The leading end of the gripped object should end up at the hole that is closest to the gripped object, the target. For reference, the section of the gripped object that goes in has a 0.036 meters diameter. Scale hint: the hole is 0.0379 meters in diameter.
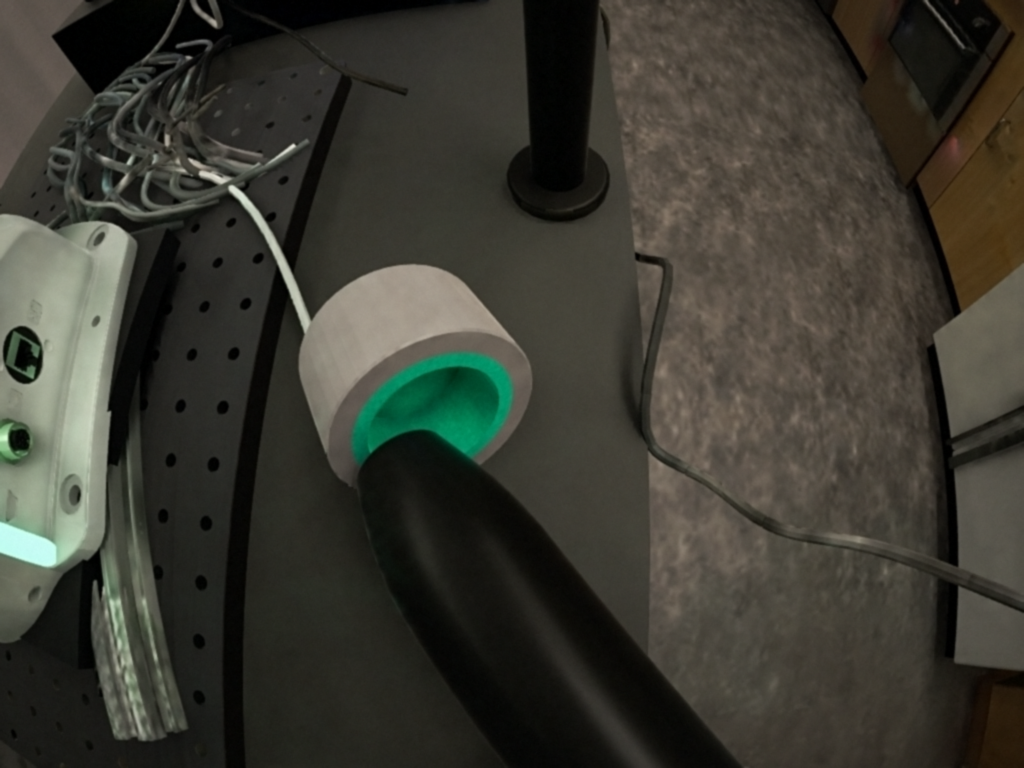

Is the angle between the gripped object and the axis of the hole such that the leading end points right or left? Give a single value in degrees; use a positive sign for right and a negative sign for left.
-5

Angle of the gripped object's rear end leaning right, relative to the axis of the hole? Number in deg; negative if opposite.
5

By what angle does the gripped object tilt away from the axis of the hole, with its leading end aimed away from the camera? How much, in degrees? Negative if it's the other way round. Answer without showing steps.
-9

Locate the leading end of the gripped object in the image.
[397, 459]

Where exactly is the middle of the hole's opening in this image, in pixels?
[435, 423]

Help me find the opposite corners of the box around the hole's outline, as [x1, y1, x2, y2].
[368, 366, 499, 473]

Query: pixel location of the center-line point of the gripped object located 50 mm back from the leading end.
[508, 622]

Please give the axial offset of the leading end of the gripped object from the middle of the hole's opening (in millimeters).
4.0 mm

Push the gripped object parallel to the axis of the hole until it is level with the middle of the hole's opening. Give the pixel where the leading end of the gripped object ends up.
[391, 448]
